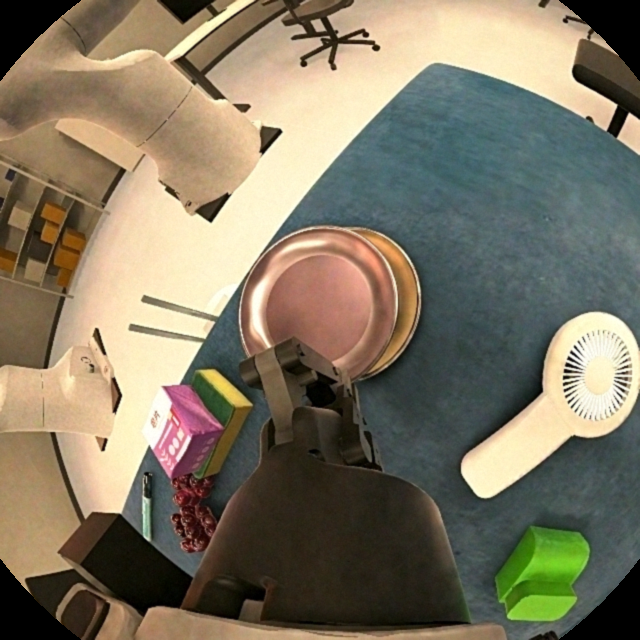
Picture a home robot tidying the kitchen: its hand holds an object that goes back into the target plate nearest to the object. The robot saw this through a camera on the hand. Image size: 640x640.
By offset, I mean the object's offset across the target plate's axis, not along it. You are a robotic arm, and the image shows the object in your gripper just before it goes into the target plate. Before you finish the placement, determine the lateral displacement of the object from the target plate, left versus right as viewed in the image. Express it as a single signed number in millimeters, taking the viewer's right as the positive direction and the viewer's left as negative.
-16.4 mm

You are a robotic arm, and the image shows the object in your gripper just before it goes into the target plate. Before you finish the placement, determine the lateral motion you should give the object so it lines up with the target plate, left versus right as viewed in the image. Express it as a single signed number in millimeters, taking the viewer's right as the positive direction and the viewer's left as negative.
+16.4 mm

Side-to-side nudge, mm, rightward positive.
16.4 mm

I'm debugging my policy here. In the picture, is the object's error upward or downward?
Downward

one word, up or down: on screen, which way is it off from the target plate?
down

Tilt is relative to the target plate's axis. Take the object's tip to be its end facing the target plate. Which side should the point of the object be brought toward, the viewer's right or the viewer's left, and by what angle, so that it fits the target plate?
The viewer's right, 3°
